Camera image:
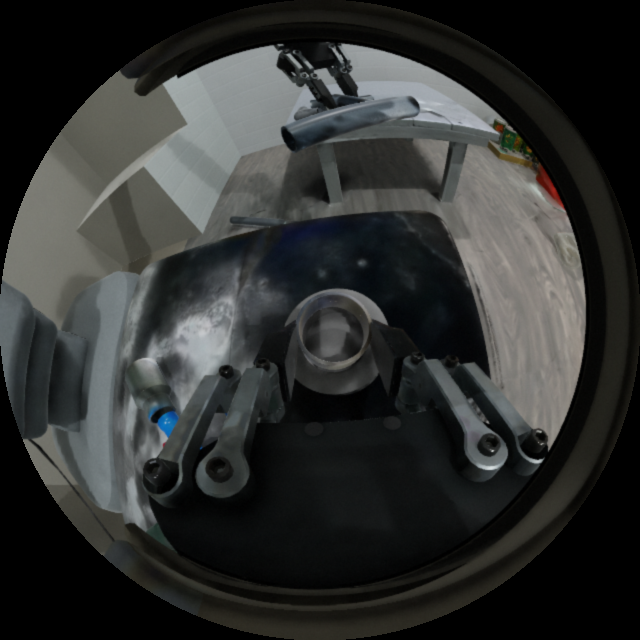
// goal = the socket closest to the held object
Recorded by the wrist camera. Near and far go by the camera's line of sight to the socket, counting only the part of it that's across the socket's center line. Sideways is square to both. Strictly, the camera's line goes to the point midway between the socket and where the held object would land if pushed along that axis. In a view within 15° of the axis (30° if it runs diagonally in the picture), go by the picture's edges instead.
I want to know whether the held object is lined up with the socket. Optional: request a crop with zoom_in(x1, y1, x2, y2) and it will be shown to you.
zoom_in(270, 290, 410, 430)
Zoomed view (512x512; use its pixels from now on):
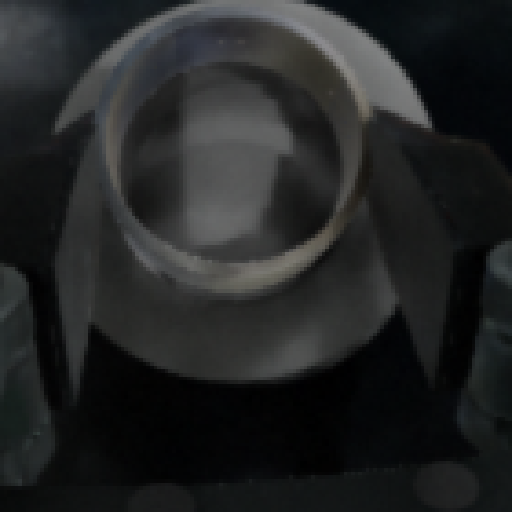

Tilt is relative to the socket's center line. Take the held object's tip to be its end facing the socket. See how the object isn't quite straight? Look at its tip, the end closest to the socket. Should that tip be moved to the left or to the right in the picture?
Right

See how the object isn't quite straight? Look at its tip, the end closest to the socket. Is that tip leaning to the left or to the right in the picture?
Left

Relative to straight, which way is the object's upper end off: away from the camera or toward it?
Its upper end is off toward the camera.

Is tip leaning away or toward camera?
away

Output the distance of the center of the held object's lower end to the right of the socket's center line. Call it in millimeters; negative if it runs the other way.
0
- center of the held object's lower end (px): (230, 167)
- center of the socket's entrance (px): (233, 174)
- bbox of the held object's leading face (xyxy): [105, 51, 353, 292]
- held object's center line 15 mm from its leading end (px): (233, 142)
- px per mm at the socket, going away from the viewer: 5.2
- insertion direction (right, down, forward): [0.20, 0.35, 0.92]
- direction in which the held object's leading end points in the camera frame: [0.03, 0.33, 0.95]
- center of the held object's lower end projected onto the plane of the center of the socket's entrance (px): (235, 176)
